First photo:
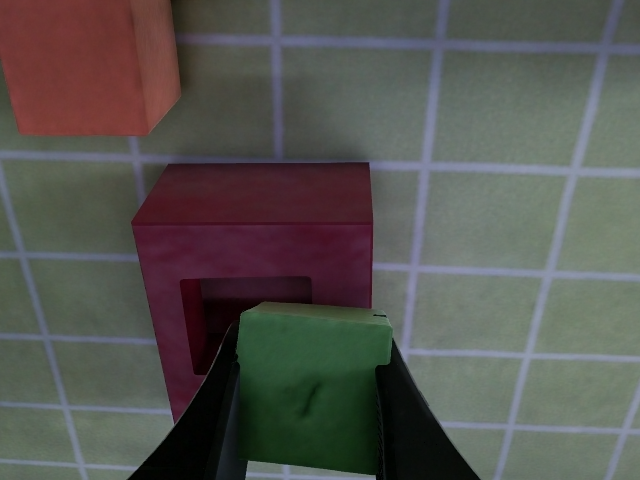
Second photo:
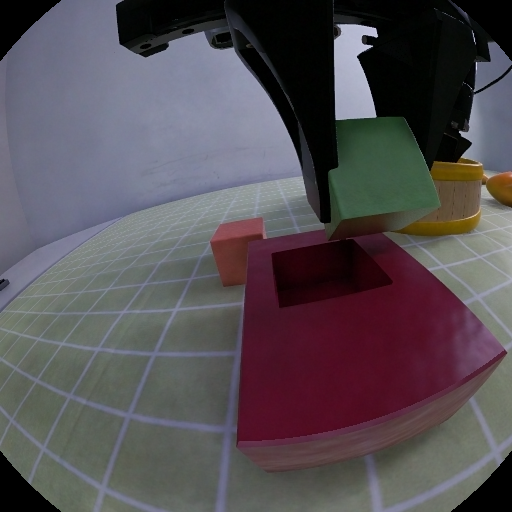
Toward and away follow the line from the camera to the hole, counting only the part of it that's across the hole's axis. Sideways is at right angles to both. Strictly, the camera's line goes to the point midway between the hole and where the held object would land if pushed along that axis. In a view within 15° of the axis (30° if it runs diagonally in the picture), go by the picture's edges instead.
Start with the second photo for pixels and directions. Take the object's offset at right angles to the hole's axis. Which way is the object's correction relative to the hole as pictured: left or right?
Left

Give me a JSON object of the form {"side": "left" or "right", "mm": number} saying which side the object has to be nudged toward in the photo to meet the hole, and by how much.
{"side": "left", "mm": 20}

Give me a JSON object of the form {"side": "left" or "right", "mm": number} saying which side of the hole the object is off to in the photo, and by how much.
{"side": "right", "mm": 20}

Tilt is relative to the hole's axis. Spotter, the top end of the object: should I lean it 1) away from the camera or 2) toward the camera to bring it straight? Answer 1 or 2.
2

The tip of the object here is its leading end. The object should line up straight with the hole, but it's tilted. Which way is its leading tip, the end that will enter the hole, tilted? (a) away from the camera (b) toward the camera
b

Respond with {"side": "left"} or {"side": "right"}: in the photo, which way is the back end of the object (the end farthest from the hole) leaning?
{"side": "left"}

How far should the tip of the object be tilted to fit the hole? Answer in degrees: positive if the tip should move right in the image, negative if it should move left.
-12°

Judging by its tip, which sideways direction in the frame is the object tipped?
Right
